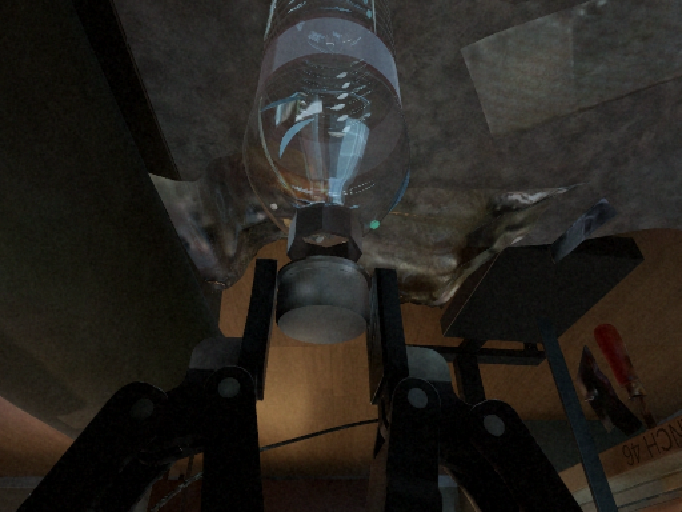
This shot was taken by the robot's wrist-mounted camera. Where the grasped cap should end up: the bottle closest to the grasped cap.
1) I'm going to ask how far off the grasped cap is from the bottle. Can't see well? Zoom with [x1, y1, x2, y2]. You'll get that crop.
[240, 220, 390, 370]
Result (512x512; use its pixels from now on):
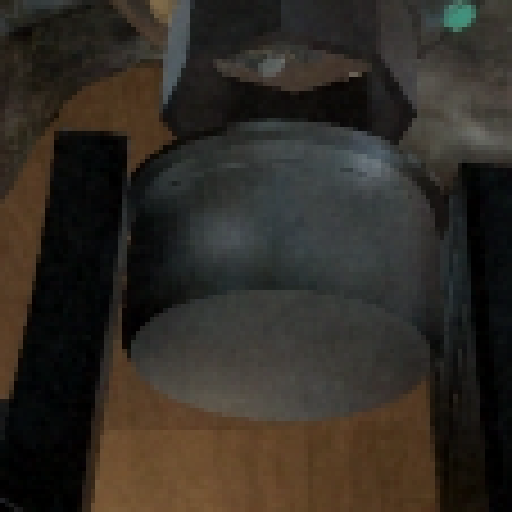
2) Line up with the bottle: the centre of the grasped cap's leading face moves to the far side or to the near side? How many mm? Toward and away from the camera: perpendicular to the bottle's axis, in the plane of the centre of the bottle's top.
Near side, 4 mm
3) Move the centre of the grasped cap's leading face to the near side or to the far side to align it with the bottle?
Near side
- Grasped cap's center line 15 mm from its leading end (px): (281, 354)
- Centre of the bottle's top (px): (288, 116)
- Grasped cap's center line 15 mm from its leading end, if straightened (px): (282, 348)
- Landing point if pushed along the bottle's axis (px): (288, 143)
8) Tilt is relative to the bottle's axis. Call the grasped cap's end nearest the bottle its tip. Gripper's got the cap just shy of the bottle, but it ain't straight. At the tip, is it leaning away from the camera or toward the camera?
Toward
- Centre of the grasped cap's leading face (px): (286, 209)
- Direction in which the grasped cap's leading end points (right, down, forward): [0.01, -0.83, 0.56]
